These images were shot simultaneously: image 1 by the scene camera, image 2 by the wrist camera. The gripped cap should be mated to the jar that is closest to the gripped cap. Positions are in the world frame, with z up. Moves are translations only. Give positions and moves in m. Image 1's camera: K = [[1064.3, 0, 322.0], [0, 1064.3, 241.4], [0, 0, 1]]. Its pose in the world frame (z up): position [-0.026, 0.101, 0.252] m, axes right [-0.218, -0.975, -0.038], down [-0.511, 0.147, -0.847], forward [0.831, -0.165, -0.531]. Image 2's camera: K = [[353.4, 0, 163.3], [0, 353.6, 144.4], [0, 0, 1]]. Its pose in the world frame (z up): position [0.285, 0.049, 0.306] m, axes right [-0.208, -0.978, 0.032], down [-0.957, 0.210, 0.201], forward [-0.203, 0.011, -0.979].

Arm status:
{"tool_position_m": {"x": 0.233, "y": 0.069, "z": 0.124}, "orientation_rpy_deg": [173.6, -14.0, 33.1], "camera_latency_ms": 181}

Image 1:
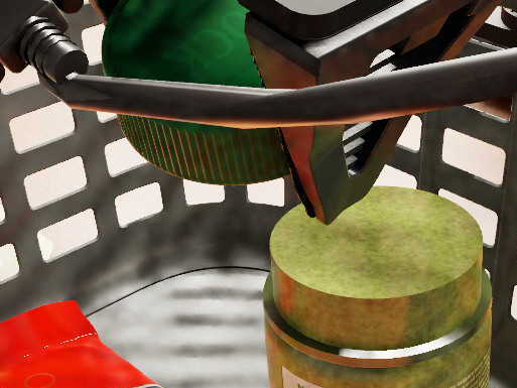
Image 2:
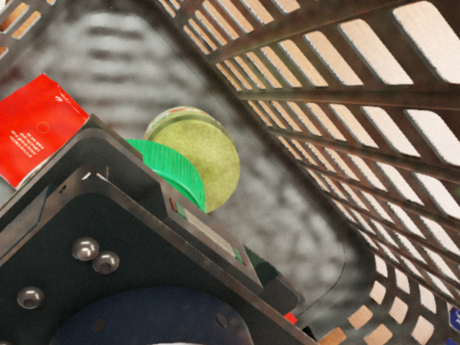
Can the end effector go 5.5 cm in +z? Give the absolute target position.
{"x": 0.233, "y": 0.069, "z": 0.179}

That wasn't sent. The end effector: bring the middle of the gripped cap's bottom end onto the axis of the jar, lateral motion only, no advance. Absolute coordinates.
{"x": 0.226, "y": 0.037, "z": 0.124}
